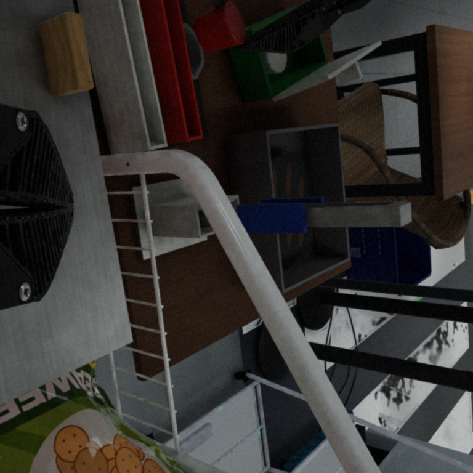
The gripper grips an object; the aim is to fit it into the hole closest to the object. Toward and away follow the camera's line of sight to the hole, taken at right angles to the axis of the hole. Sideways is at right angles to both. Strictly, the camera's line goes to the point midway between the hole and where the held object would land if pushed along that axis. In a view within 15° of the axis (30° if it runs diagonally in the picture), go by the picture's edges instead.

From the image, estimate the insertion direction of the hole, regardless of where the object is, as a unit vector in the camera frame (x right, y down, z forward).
[-0.76, -0.03, 0.65]
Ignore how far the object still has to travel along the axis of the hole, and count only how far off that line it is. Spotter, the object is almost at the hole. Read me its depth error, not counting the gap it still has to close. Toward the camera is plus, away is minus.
+9.4 mm
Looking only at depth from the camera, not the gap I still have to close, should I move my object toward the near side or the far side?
Toward the far side.
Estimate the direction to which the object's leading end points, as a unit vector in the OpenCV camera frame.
[-0.87, 0.20, 0.45]
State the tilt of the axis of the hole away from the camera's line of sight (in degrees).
46.4 degrees
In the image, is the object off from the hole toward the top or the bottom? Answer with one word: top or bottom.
top
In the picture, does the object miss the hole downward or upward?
It misses upward in the picture.
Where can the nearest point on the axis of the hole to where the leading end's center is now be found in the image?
[212, 44]
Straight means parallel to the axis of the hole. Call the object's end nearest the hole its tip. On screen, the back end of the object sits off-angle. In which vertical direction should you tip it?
Down
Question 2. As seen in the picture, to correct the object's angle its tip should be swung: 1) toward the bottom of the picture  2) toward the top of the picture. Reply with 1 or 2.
2
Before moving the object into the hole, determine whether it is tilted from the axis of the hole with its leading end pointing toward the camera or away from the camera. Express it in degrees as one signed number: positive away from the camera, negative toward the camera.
-17.5
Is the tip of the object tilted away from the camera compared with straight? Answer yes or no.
no
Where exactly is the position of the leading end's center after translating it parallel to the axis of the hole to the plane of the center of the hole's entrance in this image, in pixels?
[175, 43]
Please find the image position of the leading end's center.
[203, 35]
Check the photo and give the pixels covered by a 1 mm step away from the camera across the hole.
0.7
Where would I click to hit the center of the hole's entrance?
[184, 52]
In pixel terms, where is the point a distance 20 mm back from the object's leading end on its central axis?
[222, 27]
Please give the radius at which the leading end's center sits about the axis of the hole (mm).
13.3 mm
